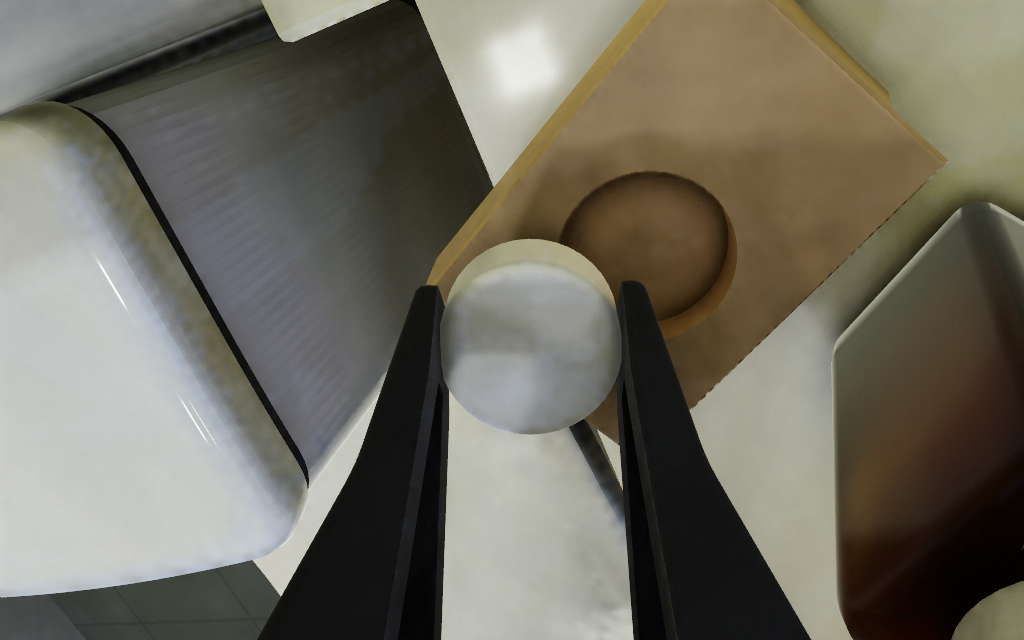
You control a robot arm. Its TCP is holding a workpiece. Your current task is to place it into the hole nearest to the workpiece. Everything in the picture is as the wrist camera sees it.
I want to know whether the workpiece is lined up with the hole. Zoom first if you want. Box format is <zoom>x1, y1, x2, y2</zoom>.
<zoom>270, 0, 880, 610</zoom>
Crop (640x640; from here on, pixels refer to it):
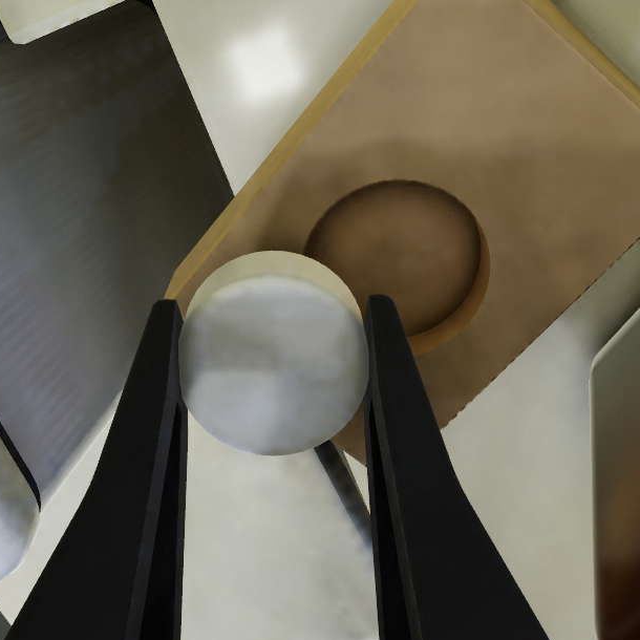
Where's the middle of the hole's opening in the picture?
(394, 272)
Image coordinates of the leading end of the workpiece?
(273, 339)
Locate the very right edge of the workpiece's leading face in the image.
(364, 329)
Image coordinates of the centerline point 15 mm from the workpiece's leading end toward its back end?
(271, 370)
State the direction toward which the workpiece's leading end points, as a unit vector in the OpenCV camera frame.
[0.04, -0.31, 0.95]
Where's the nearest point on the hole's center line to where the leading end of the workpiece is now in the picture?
(404, 305)
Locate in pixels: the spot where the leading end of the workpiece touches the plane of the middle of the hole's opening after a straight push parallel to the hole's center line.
(276, 303)
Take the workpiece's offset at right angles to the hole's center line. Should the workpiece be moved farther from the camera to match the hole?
No
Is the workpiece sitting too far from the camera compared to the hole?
Yes
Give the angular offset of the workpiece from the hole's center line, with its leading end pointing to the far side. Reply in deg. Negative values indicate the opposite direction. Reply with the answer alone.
4.7
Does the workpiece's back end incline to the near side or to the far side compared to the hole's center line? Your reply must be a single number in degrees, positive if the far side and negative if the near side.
-4.7
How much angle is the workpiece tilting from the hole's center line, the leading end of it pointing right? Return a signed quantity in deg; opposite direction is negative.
-1.5
